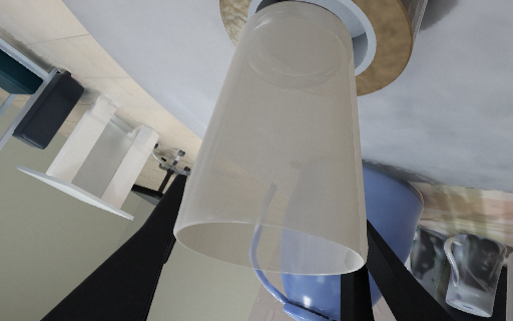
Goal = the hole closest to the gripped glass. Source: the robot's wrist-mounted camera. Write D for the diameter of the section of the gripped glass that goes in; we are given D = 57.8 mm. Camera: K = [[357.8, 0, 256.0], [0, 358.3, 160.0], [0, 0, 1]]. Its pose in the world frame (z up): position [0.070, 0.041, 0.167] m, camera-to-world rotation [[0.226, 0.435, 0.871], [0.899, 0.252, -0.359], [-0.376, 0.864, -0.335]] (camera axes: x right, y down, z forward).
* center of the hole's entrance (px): (308, 38)
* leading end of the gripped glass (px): (295, 45)
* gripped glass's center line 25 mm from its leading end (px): (289, 85)
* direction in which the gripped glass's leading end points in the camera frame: [0.15, -0.88, 0.45]
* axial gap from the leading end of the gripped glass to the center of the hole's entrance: 9.2 mm
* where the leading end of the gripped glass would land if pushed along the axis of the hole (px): (301, 31)

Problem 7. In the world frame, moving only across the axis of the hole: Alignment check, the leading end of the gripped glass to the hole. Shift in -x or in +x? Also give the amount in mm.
4.4 mm +x

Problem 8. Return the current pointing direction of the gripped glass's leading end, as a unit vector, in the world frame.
[0.05, -0.25, -0.97]

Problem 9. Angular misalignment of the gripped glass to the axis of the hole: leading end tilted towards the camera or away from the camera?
away

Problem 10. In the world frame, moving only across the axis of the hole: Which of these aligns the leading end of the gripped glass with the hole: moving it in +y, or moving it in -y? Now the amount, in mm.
3.1 mm +y

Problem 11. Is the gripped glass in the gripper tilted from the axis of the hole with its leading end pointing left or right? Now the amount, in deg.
12° left

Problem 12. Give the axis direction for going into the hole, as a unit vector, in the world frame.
[0.00, 0.00, -1.00]

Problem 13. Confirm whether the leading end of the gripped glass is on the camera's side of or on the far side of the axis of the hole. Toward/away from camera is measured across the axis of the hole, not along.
camera's side
